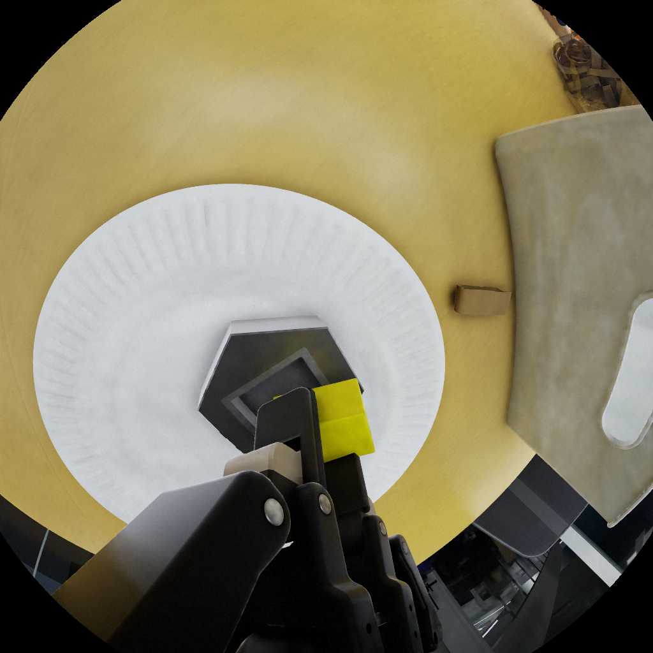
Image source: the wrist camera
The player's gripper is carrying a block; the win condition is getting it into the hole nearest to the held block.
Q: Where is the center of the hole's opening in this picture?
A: (284, 403)

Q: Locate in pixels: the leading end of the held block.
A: (323, 409)

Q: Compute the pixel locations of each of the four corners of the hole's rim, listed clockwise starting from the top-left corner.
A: (230, 401), (301, 356), (333, 403), (269, 441)

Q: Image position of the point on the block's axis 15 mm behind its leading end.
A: (325, 440)

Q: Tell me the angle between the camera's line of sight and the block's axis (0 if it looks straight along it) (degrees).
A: 49.3°

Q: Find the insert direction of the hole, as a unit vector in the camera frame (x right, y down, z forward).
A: [-0.29, -0.31, 0.91]

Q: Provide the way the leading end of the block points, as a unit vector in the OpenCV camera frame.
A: [-0.06, -0.52, 0.85]

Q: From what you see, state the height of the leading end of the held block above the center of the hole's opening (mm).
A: 10.7 mm

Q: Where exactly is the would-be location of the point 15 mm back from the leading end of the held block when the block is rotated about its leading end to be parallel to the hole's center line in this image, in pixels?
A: (335, 433)

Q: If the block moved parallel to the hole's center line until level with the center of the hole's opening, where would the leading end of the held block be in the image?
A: (316, 395)

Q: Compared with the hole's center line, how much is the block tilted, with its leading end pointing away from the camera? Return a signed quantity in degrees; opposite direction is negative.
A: -9.3

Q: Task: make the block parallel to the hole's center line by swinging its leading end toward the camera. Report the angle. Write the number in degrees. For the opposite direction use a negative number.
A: -9.3

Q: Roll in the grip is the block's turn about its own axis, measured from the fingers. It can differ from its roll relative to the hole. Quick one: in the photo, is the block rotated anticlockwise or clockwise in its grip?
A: It's rotated clockwise in its grip.

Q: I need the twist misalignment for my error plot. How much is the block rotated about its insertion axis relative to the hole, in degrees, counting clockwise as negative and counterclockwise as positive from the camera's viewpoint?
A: -11.0°

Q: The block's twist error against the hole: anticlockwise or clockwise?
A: The twist error is clockwise.

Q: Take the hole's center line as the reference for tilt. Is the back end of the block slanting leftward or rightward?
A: It slants leftward.

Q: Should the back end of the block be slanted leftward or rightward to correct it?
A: It should be slanted rightward.

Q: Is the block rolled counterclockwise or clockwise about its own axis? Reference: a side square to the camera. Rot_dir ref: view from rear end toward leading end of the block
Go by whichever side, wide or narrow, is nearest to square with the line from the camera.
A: counterclockwise
